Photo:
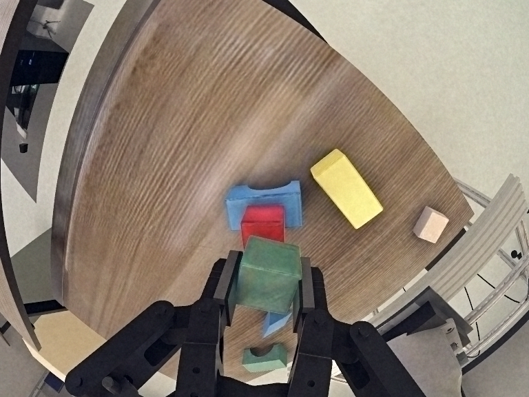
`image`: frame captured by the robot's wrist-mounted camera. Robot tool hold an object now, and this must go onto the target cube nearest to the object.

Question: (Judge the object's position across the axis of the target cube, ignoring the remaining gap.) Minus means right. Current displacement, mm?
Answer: -6 mm
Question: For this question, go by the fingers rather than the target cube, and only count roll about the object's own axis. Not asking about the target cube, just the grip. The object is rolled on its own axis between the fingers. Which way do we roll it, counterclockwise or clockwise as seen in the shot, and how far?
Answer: Counterclockwise, 9°
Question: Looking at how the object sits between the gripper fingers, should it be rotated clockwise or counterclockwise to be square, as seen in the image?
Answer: Counterclockwise
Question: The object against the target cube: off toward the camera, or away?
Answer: toward the camera
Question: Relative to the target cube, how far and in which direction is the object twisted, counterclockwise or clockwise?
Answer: It's twisted 15° clockwise.
